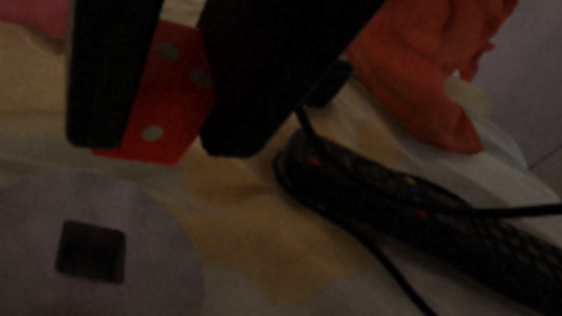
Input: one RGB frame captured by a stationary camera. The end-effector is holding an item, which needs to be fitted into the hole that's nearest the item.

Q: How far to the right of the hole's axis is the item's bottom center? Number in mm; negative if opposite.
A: -1
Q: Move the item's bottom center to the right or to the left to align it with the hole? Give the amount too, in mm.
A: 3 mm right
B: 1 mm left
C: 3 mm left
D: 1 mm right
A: D
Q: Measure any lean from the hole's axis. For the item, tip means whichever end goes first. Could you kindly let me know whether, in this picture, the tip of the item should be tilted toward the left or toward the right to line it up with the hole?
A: The tip should be tilted toward the right.
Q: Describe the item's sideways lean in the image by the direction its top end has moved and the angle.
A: Right, 6°
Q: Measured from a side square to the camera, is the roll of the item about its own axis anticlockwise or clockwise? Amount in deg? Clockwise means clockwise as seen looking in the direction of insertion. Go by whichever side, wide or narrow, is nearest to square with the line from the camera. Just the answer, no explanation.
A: 25 degrees anticlockwise
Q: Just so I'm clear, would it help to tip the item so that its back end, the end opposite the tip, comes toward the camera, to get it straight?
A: No
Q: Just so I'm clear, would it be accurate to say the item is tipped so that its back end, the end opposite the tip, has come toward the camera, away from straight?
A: Yes
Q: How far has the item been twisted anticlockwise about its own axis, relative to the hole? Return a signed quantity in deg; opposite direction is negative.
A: 10
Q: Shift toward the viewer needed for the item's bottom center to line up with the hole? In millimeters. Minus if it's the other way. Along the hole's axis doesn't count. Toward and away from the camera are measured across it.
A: 2
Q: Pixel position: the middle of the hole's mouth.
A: (92, 250)
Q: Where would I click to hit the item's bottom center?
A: (130, 128)
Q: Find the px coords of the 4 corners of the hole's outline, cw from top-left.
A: (64, 218), (126, 231), (124, 285), (53, 272)
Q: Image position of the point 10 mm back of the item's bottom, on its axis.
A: (152, 82)
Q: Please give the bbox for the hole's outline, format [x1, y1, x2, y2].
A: [53, 218, 126, 285]
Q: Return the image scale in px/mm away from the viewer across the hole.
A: 3.2
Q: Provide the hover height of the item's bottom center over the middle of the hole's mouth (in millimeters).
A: 33
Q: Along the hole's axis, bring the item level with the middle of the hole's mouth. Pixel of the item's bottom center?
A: (90, 243)
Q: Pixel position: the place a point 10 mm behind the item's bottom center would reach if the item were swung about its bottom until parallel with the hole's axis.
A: (149, 72)
